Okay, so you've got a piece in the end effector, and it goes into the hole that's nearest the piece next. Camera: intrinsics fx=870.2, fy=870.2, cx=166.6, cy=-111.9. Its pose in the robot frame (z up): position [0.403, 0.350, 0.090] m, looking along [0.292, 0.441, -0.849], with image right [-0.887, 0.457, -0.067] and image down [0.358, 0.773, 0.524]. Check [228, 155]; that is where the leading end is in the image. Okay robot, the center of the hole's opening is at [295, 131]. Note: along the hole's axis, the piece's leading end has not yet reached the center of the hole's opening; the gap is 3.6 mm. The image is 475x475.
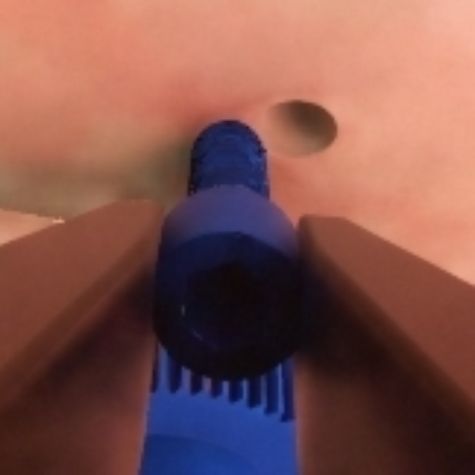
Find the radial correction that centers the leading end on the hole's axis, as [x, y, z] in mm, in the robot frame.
[-6.8, 3.0, 0.0]

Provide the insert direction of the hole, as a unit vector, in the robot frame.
[0.00, 0.00, -1.00]

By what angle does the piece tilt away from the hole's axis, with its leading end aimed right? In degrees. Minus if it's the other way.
-1

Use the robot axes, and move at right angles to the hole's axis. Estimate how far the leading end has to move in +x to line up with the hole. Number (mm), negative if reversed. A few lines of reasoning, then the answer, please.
Move right ≈ 7.4 mm, along [-0.92, 0.38, 0.00]
Move away from the camera ≈ 0.1 mm, along [0.38, 0.92, 0.00]
x: 7.4 × -0.92 + 0.1 × 0.38 = -6.8 mm
So: -6.8

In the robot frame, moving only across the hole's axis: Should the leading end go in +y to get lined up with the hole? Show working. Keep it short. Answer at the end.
Move right ≈ 7.4 mm, along [-0.92, 0.38, 0.00]
Move away from the camera ≈ 0.1 mm, along [0.38, 0.92, 0.00]
y: 7.4 × 0.38 + 0.1 × 0.92 = 2.9 mm
So: yes

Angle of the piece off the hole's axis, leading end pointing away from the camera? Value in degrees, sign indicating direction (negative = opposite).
+25

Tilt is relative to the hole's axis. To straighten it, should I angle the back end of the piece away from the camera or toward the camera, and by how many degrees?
Away from the camera, 25 degrees

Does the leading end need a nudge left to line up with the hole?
no
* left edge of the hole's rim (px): [255, 131]
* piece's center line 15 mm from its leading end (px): [228, 224]
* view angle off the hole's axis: 47°
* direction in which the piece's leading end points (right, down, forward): [0.07, -0.12, 0.99]
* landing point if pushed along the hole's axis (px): [229, 130]
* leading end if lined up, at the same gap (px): [297, 156]
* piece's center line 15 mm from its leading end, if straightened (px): [227, 280]
